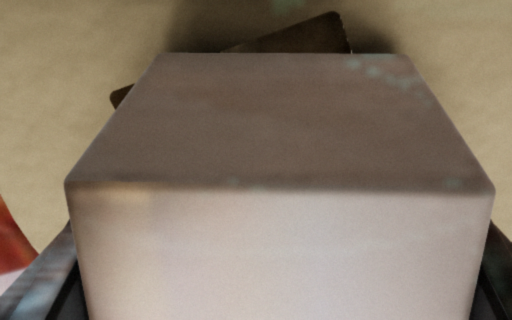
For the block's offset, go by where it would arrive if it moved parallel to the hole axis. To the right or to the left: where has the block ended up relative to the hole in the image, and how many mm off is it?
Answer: To the right, 4.7 mm
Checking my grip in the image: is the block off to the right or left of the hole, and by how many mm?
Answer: Right, 4.7 mm
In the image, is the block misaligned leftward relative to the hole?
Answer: No
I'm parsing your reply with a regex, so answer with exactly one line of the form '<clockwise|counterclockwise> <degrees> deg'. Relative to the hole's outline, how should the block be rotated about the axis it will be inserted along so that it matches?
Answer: counterclockwise 21 deg
